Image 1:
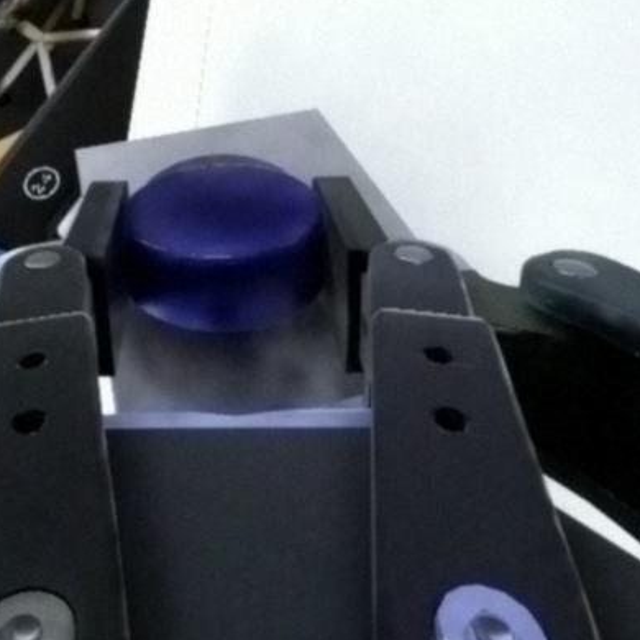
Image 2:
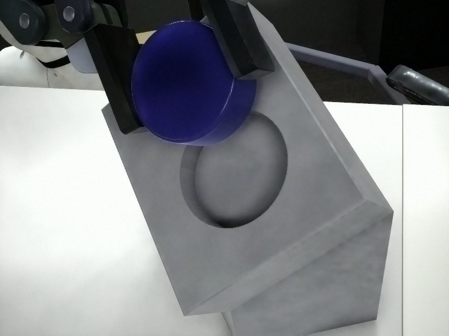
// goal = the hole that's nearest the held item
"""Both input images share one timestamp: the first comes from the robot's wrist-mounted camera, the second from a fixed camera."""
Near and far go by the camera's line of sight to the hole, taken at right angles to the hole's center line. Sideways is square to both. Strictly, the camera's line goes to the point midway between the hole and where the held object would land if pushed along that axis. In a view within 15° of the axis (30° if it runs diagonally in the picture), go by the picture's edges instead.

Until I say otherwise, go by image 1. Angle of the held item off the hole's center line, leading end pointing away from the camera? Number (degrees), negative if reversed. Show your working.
If it were straight, the held item would be seen about 43° from end-on
It's seen about 55° from end-on
Its tail end leans 55 - 43 = 12° further from the camera, so its leading end points nearer to the camera
Answer: -12
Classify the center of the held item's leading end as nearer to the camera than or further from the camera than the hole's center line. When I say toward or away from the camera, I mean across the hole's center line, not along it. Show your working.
Image 1: leading end at [223, 271], hole at [220, 203]
Image 2: leading end at [203, 88], hole at [230, 167]
Let g be the gap along the axis, d the offset away from image 1's camera, and s the offset to the right in image 1
s ≈ 0.3 mm
In image 1 it looks -14.1 mm out along the axis: 0.76 g + 0.65 d = -14.1
In image 2 it looks 18.0 mm out along the axis: 0.54 g - 0.5 d + 0.68 s = 18.0
Solving: g = 6.2 mm, d = -28.9 mm
Answer: nearer
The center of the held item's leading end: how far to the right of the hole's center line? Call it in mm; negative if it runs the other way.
0.3
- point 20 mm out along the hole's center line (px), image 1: [219, 137]
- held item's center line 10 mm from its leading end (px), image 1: [222, 229]
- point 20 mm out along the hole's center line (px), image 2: [197, 155]
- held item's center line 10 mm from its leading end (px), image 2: [188, 85]
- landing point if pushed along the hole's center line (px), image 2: [213, 93]
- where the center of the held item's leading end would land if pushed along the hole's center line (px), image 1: [224, 291]
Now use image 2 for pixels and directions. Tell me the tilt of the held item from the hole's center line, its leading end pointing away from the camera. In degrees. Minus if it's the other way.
8
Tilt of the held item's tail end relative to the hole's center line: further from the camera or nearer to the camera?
nearer
